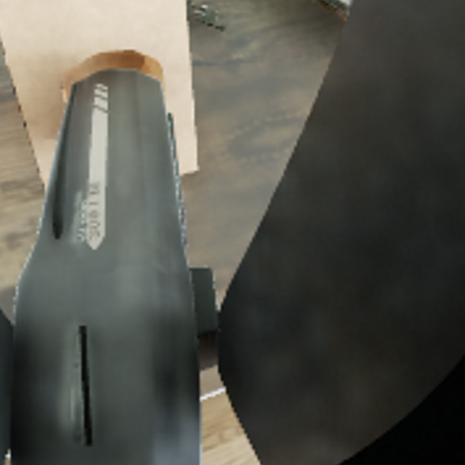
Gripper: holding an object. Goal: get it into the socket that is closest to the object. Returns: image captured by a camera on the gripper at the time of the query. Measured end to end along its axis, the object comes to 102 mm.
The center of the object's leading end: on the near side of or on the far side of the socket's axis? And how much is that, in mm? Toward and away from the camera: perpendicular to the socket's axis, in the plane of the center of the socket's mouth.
near side, 1 mm
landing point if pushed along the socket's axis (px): (113, 94)
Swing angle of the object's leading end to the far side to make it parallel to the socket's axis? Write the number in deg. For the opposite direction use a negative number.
1.2
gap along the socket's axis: 5 mm
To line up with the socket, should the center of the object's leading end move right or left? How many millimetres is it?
left, 1 mm
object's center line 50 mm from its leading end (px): (117, 254)
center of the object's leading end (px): (117, 104)
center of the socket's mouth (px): (112, 97)
